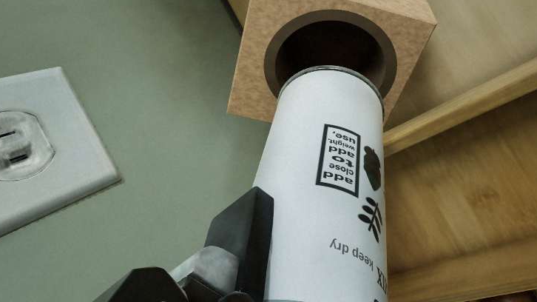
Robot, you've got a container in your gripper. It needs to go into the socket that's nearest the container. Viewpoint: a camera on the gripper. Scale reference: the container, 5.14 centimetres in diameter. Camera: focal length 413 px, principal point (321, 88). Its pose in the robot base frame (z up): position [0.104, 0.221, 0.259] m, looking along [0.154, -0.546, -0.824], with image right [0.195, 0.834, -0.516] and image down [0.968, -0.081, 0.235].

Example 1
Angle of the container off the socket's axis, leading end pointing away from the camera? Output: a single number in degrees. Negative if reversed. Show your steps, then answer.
If it were straight, the container would be seen about 39° from end-on
It's seen about 38° from end-on
Its back end leans 39 - 38 = 1° closer to the camera, so its leading end points farther from the camera
Final answer: 1
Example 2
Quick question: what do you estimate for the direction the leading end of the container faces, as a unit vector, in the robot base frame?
[-0.41, -0.31, -0.86]
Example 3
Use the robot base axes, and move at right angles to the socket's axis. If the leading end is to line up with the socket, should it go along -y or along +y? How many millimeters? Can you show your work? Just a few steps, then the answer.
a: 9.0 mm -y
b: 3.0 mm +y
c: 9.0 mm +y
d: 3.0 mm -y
Move right ≈ 0.4 mm, along [0.17, 0.85, -0.50]
Move farther from the camera ≈ -7.5 mm, along [0.88, -0.36, -0.31]
y: 0.4 × 0.85 + -7.5 × -0.36 = 3.0 mm
Final answer: b
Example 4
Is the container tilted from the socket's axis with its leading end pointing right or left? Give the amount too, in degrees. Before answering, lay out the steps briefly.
Leading end at (330, 110)
50 mm back along its center line: (319, 191)
If it were straight, that would be at (331, 193)
The difference has a component of 12.5 px left
At about 2.62 px/mm, that's 12.5 / 2.62 = 4.8 mm
Its back end leans asin(4.8 / 50) = 6° that way, so its leading end points right
Final answer: 6° right
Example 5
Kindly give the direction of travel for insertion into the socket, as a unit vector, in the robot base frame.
[-0.45, -0.39, -0.81]
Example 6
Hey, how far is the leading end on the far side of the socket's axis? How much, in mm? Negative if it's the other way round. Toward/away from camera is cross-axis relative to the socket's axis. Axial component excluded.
7.5
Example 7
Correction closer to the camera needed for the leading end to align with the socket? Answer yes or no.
Yes
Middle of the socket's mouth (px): (330, 70)
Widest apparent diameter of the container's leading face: 107 px
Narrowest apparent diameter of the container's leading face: 84 px
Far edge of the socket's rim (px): (331, 113)
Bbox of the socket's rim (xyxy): [274, 20, 385, 113]
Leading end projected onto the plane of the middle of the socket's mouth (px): (329, 82)
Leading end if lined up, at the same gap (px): (330, 98)
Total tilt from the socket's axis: 6°
